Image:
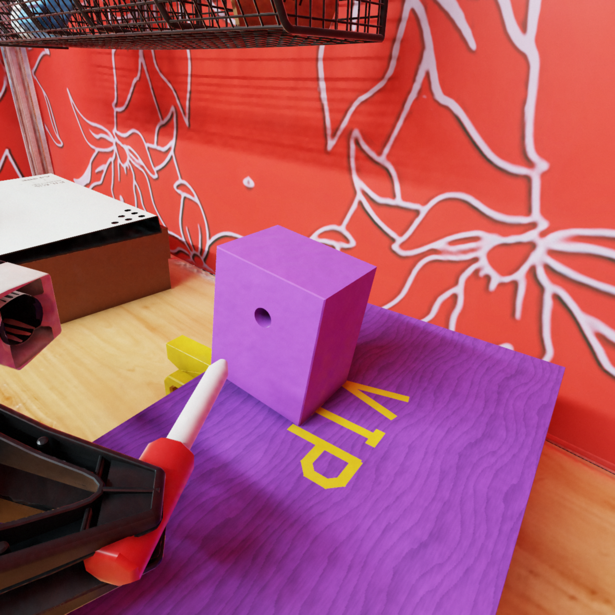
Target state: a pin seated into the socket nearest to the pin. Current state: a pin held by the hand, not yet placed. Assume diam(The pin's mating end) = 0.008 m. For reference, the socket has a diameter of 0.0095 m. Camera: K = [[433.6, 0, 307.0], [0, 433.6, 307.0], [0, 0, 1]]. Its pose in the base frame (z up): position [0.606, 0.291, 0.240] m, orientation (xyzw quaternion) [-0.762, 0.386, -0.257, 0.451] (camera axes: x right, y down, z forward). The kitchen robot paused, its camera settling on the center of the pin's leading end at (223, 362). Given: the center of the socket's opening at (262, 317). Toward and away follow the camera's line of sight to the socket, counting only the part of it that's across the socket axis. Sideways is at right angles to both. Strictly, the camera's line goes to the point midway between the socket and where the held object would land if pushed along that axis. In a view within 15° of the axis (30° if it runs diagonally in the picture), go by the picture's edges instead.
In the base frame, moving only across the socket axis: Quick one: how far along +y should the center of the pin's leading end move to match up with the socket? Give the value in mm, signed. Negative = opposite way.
6.2
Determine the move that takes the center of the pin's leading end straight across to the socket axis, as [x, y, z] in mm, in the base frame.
[0.0, 6.2, 4.2]
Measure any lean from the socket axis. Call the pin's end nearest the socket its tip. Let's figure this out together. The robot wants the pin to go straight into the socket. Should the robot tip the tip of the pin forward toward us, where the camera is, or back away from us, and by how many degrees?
Forward toward us, 16 degrees.
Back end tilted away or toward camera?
toward
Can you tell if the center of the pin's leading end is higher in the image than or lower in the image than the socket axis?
Lower
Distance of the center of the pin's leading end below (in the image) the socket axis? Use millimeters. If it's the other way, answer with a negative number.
7.2
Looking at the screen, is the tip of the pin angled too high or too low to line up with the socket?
Too high
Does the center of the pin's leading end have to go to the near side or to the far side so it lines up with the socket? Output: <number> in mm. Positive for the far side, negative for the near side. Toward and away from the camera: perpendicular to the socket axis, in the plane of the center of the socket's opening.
1.8
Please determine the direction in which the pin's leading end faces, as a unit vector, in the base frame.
[0.91, 0.41, 0.07]
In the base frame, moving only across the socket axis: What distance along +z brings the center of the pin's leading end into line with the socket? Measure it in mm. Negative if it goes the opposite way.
4.2
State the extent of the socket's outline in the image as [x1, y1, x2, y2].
[254, 307, 271, 327]
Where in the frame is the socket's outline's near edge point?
(269, 313)
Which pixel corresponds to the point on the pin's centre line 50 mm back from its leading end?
(163, 471)
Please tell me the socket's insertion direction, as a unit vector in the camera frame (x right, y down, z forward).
[0.57, -0.36, 0.74]
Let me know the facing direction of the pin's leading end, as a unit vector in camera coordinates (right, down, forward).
[0.18, -0.51, 0.84]
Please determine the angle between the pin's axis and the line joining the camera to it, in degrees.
44°
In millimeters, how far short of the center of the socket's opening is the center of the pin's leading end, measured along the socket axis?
30.6 mm
